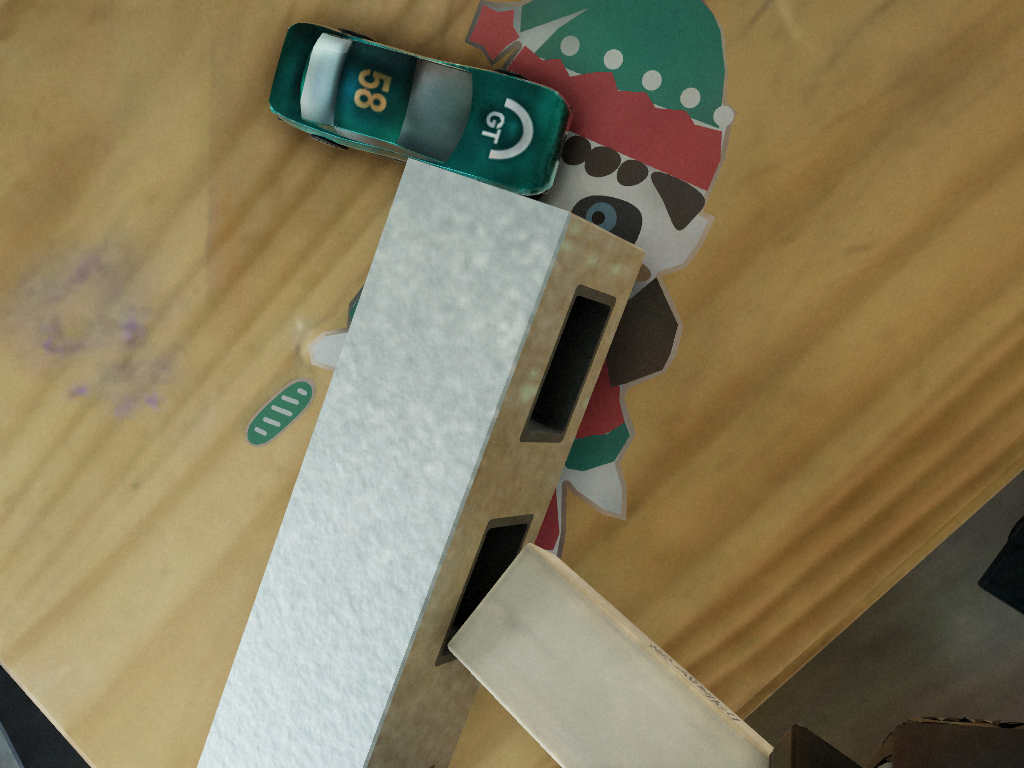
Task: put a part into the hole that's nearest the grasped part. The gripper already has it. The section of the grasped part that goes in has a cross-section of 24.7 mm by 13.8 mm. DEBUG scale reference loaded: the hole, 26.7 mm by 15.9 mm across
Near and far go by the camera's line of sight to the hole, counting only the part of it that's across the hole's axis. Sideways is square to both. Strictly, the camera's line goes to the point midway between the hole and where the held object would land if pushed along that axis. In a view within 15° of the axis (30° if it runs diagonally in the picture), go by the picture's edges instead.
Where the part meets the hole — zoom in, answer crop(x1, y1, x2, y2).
crop(340, 378, 730, 768)
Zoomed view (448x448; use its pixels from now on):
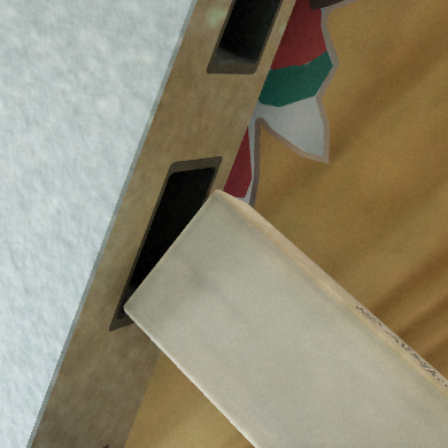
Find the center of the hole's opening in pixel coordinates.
[167, 241]
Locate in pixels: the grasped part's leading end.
[185, 253]
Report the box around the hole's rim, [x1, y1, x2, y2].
[115, 166, 216, 320]
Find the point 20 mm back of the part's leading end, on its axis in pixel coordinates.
[271, 335]
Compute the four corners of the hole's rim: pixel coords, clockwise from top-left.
[170, 172], [216, 166], [164, 303], [115, 320]
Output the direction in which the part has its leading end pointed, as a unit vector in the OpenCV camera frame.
[-0.67, -0.52, 0.52]
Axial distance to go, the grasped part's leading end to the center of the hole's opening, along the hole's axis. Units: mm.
5.1 mm
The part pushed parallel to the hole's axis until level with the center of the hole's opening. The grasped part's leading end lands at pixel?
[161, 238]
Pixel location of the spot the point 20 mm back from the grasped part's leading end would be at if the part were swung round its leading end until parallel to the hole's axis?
[287, 313]
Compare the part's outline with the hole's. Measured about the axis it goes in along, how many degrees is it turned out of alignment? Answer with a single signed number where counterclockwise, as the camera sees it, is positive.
-16.1 degrees
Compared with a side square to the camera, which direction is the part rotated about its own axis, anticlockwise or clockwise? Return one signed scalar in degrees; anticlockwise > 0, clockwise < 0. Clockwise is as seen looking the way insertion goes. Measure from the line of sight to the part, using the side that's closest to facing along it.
10.2
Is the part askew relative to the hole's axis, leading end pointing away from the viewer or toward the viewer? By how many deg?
1.4° away
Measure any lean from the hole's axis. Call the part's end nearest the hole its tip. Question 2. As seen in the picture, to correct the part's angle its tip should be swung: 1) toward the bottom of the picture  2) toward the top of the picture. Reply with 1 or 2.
1
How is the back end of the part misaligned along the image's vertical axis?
Tilted down
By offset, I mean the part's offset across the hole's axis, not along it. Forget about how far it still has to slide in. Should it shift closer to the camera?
No
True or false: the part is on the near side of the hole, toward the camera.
True
